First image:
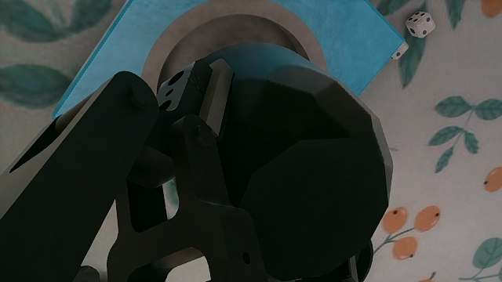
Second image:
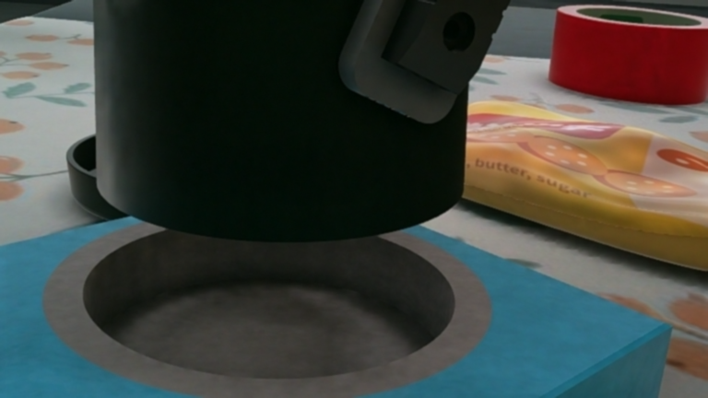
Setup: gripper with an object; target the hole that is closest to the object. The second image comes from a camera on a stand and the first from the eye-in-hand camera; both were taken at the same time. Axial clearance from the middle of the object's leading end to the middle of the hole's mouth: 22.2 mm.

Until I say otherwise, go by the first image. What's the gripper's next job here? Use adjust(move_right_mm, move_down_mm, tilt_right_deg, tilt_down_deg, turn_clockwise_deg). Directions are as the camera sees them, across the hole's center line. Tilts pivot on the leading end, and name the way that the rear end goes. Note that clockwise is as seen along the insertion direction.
adjust(-0.1, -7.8, -1, 1, 0)
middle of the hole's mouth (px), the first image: (239, 98)
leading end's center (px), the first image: (251, 130)
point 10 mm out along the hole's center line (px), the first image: (244, 104)
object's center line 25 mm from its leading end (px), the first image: (269, 153)
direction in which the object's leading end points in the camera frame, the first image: [-0.28, -0.39, 0.88]
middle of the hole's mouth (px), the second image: (272, 283)
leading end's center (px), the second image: (283, 173)
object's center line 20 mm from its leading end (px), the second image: (284, 80)
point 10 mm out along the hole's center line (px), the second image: (274, 240)
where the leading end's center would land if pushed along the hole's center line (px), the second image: (279, 269)
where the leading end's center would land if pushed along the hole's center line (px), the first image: (239, 113)
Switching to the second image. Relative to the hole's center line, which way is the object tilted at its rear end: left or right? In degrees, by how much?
2° left
